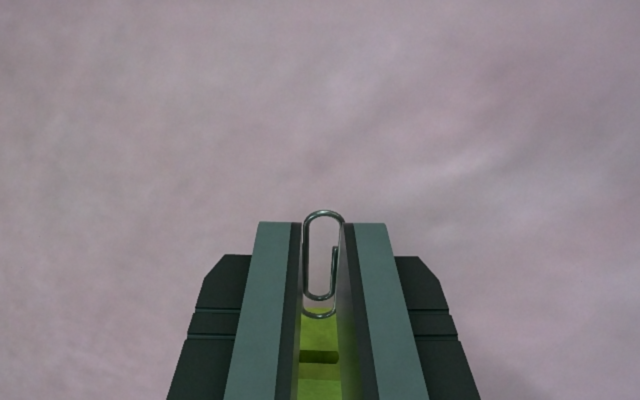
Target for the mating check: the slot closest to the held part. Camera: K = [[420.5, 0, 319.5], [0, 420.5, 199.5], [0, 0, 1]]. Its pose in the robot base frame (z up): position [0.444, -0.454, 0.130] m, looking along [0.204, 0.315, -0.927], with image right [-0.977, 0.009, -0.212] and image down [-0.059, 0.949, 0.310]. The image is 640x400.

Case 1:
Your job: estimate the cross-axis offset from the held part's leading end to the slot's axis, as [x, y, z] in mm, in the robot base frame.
[1.6, 1.4, 2.8]

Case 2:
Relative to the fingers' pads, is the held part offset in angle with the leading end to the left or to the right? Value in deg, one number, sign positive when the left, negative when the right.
0

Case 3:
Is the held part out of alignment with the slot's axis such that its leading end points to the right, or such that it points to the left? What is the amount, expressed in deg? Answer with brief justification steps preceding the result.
Leading end at [317, 318]
20 mm back along its center line: [320, 248]
If it were straight, that would be at [294, 248]
The difference has a component of 25.0 px to the right
At about 5.94 px/mm, that's 25.0 / 5.94 = 4.2 mm
Its rear end leans asin(4.2 / 20) = 12° that way, so its leading end points to the left
Answer: Left, 12 deg

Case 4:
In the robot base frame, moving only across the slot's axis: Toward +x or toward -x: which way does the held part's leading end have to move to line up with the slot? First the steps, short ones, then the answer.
Move to the right ≈ -3.0 mm, along [-0.87, -0.28, -0.41]
Move away from the viewer ≈ -2.0 mm, along [0.48, -0.29, -0.83]
x: -3.0 × -0.87 + -2.0 × 0.48 = 1.6 mm
Answer: +x

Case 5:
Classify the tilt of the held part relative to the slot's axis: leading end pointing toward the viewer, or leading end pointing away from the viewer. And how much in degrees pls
Away, 5 deg

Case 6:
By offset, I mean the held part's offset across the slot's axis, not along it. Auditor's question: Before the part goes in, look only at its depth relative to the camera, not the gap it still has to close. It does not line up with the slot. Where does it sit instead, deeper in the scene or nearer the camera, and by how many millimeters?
Deeper in the scene, 2.0 mm

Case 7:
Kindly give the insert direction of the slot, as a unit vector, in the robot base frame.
[-0.11, 0.92, -0.38]

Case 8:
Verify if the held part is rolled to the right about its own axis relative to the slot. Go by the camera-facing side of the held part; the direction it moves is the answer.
Yes

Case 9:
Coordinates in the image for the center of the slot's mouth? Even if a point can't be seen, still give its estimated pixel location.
[316, 356]

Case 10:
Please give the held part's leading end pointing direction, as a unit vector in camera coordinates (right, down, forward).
[-0.03, 0.77, 0.64]

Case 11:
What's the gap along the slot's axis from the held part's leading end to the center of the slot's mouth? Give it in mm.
9.3 mm

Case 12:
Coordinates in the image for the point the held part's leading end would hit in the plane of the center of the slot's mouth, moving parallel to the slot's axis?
[326, 343]
